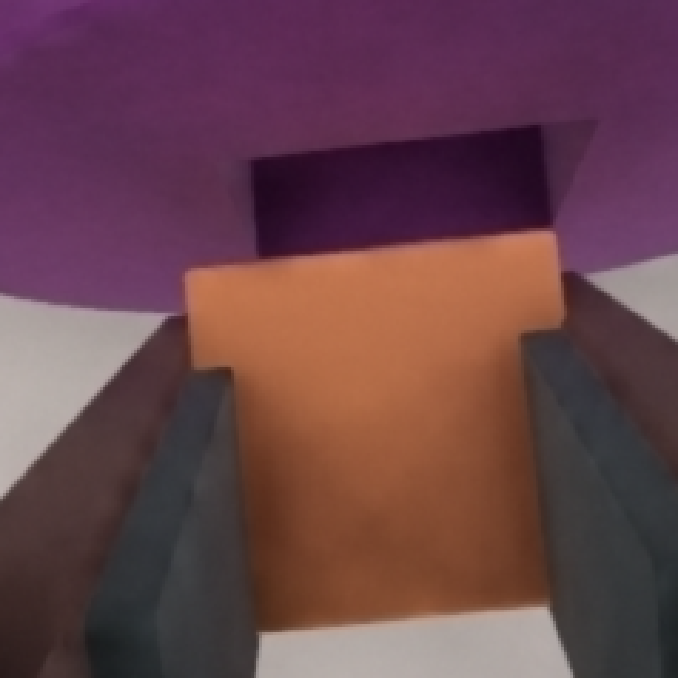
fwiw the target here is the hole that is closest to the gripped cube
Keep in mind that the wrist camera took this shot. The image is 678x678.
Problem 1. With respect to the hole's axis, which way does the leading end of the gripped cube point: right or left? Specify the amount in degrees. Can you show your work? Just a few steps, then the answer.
Leading end at (367, 290)
20 mm back along its center line: (392, 524)
If it were straight, that would be at (390, 524)
The difference has a component of 1.2 px right
At about 12.01 px/mm, that's 1.2 / 12.01 = 0.1 mm
Its tail end leans asin(0.1 / 20) = 0° that way
=> 0 degrees
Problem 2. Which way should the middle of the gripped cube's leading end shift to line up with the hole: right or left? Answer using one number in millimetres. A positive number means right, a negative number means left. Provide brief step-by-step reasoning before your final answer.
Leading end at (367, 290), hole at (404, 198)
Gap along the axis ≈ 8.8 mm
Pushed straight in, it lands at (357, 190)
Its miss has a component of 46.6 px left
Scale that way ≈ 11.49 px/mm
Offset = 46.6 / 11.49 = 4.1 mm
=> +4.1
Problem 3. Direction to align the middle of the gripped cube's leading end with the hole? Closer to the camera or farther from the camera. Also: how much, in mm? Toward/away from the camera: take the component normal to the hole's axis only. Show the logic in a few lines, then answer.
Leading end at (367, 290), hole at (404, 198)
Gap along the axis ≈ 8.8 mm
Pushed straight in, it lands at (357, 190)
Its miss has a component of 13.7 px closer to the camera
Scale that way ≈ 3.25 px/mm
Offset = 13.7 / 3.25 = 4.2 mm
=> 4.2 mm farther
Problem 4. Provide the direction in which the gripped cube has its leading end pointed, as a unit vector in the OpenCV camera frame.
[-0.10, -0.99, 0.10]
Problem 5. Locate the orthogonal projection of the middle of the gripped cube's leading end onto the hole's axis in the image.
(414, 295)
